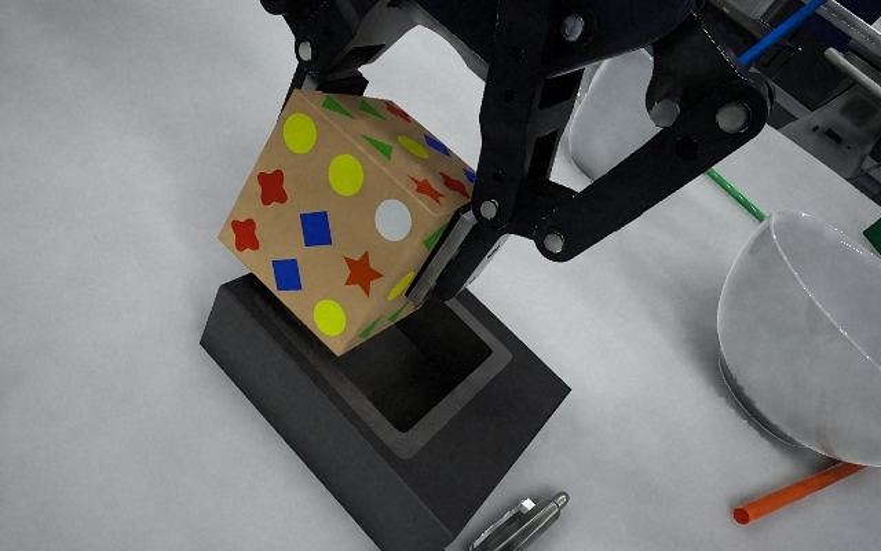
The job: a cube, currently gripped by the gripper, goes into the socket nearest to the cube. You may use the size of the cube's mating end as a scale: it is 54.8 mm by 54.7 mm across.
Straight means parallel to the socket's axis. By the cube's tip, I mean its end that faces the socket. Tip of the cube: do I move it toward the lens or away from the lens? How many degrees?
Away from the lens, 12.0°
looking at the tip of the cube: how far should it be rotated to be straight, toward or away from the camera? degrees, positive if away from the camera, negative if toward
+12.0°
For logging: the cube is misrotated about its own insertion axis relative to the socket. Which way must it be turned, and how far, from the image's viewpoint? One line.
clockwise 2.2 degrees
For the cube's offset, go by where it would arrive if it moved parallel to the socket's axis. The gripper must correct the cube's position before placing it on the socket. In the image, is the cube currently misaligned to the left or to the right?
To the left
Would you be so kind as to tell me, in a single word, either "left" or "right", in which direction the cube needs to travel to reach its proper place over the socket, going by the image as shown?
right
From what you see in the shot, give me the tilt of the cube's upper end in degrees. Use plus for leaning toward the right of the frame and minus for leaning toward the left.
4.1°
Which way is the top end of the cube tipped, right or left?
It's tipped right.
